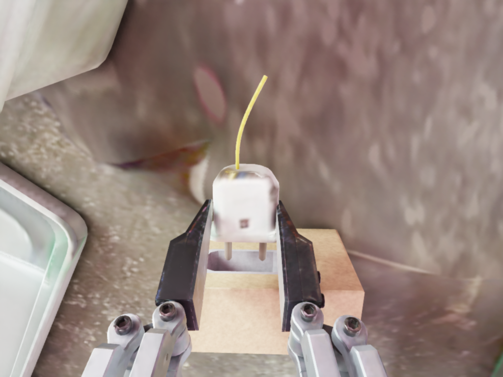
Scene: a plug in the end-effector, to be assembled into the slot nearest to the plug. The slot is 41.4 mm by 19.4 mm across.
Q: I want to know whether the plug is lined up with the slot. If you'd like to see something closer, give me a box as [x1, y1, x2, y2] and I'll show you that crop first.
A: [120, 40, 400, 320]
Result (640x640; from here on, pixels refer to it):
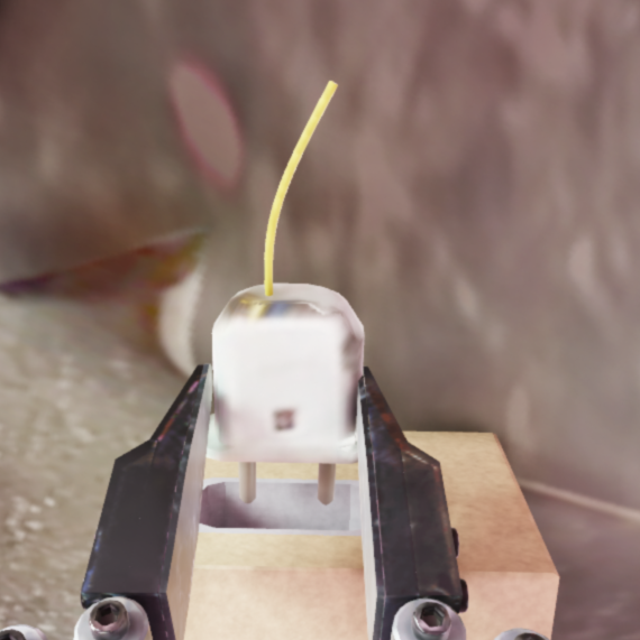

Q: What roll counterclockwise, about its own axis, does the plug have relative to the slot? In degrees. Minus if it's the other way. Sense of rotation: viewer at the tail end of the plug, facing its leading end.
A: 1

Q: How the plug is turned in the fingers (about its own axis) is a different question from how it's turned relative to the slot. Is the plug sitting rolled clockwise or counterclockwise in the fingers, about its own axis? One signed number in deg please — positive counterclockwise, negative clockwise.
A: 0

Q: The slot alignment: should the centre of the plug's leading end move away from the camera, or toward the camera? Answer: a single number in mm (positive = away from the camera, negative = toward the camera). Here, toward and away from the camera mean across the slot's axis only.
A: 0.5

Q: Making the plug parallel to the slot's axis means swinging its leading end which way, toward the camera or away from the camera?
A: toward

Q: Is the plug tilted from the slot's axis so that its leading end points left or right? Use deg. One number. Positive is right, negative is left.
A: 0
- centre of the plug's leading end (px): (286, 501)
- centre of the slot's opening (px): (285, 504)
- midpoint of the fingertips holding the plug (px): (283, 371)
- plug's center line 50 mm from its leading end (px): (288, 304)
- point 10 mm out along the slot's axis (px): (285, 466)
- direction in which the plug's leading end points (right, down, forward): [-0.02, 0.87, 0.49]
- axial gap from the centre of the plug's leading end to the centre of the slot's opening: 1.2 mm
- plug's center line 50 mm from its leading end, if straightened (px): (286, 290)
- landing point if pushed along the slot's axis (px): (286, 506)
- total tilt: 9 deg
